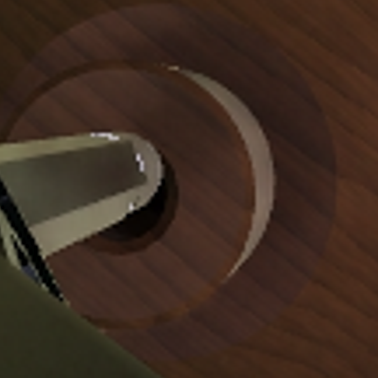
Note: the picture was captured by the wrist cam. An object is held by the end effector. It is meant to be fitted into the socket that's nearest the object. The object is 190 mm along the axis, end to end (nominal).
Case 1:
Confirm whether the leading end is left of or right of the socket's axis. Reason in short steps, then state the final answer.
Leading end at [128, 170], socket at [118, 194]
Gap along the axis ≈ 1.0 mm
Pushed straight in, it lands at [129, 169]
Its miss has a component of 10.7 px right
Scale that way ≈ 10.43 px/mm
Offset = 10.7 / 10.43 = 1.0 mm
=> right
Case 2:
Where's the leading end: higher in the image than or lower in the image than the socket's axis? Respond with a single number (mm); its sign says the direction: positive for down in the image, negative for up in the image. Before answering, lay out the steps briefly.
Leading end at [128, 170], socket at [118, 194]
Gap along the axis ≈ 1.0 mm
Pushed straight in, it lands at [129, 169]
Its miss has a component of 24.7 px up in the image
Scale that way ≈ 10.5 px/mm
Offset = 24.7 / 10.5 = 2.4 mm
=> -2.4
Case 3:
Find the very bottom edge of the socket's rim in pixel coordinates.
[118, 248]
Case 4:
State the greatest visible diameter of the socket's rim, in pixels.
108 px
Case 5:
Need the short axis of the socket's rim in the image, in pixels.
106 px
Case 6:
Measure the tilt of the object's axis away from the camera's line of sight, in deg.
7°
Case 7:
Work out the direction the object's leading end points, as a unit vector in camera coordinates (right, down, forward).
[0.12, -0.01, 0.99]
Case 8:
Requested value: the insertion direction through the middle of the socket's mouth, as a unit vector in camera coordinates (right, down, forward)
[0.12, 0.00, 0.99]
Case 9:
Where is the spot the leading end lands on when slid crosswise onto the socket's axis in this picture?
[117, 194]
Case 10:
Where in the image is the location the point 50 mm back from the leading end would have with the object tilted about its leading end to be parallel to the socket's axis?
[49, 186]
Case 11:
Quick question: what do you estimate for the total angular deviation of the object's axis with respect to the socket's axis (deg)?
0°
